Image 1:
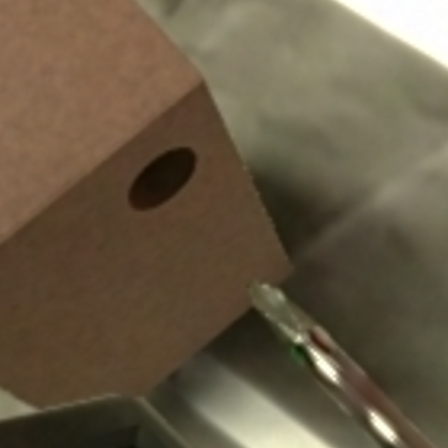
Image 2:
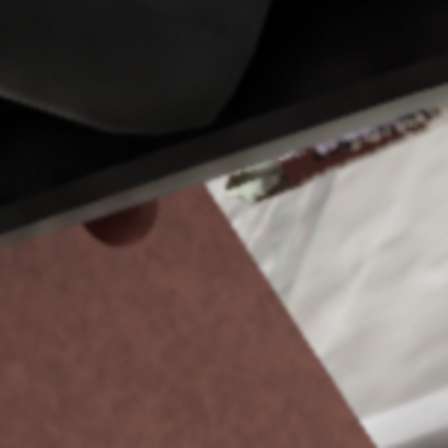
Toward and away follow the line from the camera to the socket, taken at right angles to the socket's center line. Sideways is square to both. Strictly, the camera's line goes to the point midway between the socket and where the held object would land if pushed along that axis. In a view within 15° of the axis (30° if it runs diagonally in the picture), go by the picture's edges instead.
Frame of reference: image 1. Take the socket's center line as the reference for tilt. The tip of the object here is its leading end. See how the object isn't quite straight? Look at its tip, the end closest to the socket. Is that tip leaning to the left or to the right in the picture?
Left
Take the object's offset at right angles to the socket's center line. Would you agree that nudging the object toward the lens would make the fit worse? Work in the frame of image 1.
No
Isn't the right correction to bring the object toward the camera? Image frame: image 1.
Yes
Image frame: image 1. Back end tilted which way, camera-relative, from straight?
Toward the camera.
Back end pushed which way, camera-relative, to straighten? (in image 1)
Away from the camera.
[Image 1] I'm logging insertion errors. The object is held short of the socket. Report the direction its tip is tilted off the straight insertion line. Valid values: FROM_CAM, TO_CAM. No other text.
FROM_CAM
